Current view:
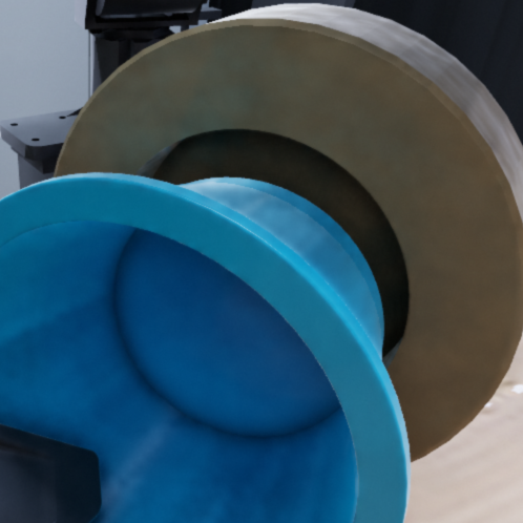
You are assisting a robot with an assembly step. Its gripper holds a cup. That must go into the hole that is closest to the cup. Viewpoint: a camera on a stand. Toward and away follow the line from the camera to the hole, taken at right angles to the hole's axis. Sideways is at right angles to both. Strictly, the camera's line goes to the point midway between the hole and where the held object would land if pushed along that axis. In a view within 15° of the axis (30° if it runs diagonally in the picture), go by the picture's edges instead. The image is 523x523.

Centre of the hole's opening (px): [238, 291]
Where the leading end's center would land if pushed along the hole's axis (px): [241, 309]
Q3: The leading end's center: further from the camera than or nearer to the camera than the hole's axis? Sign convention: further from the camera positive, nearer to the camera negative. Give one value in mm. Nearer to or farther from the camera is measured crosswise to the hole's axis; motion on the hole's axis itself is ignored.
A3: 2.5
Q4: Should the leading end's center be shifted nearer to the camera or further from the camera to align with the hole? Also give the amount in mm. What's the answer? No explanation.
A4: 2.5 mm nearer
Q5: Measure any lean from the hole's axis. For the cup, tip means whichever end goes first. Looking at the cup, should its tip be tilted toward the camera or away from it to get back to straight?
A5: toward
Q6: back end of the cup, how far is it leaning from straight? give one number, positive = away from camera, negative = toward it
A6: -3.3°
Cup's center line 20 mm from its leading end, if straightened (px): [184, 371]
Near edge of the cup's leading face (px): [331, 216]
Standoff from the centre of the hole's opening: 4.5 mm
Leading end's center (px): [232, 319]
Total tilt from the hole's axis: 3.3°
